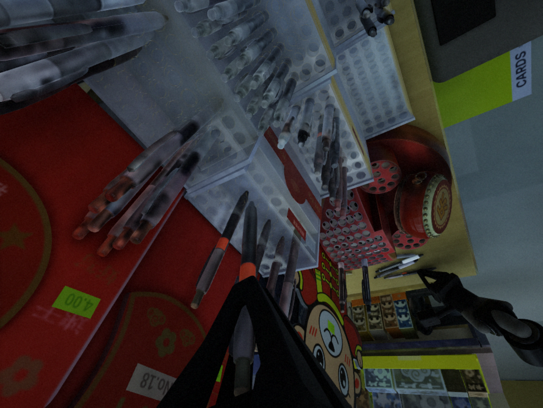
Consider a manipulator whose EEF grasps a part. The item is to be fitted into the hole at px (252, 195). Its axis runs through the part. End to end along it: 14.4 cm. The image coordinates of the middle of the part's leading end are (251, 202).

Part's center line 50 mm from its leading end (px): (249, 239)
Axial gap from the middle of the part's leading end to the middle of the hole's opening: 0.015 m
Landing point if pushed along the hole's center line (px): (255, 191)

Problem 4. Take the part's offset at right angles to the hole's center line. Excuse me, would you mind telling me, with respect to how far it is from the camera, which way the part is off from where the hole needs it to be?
Too near the camera

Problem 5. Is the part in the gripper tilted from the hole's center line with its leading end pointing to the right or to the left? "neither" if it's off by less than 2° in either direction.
Left

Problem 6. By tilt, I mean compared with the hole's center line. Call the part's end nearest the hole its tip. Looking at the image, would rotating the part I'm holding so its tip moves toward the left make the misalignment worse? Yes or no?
Yes

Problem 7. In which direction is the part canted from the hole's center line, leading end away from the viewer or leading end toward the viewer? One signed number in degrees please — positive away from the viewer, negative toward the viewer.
11
